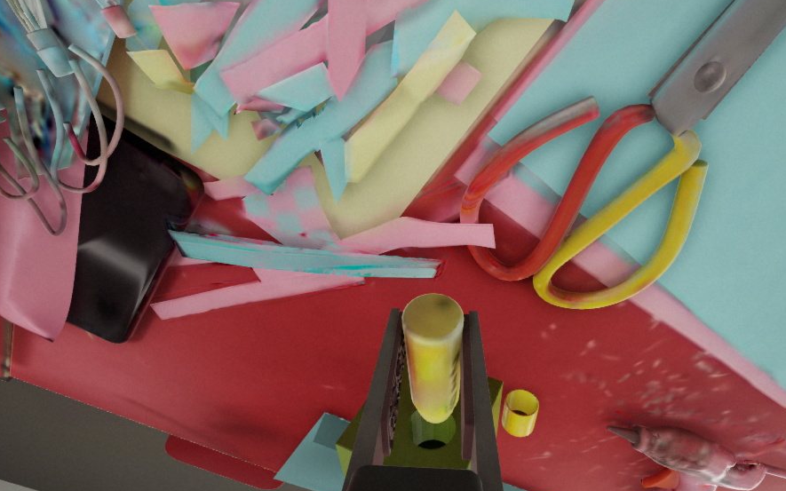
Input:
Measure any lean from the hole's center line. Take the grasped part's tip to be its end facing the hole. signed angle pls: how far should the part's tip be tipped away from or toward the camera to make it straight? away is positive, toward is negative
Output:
-11°
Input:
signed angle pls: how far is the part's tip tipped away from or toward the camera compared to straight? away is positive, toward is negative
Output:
+11°
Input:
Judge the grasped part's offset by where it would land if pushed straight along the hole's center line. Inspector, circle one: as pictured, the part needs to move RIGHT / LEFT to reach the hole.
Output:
Left
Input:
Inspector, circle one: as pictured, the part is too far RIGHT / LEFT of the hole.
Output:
Right
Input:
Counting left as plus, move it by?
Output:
2.7 mm
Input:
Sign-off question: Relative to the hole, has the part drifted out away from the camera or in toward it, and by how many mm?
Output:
In toward the camera, 4.5 mm
